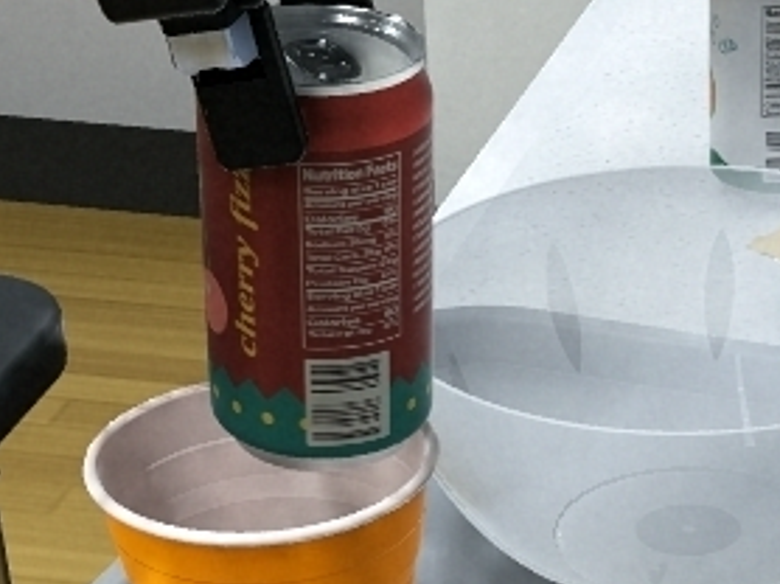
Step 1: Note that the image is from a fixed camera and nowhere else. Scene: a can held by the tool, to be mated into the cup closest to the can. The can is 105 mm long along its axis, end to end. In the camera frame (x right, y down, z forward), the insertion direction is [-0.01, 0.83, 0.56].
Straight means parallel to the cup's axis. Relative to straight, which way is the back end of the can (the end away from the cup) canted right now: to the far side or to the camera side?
Camera side
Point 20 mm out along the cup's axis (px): (255, 381)
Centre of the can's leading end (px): (322, 429)
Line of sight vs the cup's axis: 63°
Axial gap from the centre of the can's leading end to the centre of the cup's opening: 4.3 mm
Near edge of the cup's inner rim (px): (268, 531)
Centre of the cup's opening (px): (262, 451)
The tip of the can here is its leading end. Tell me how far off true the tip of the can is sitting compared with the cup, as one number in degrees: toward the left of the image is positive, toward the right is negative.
3°
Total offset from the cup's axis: 16.2 mm
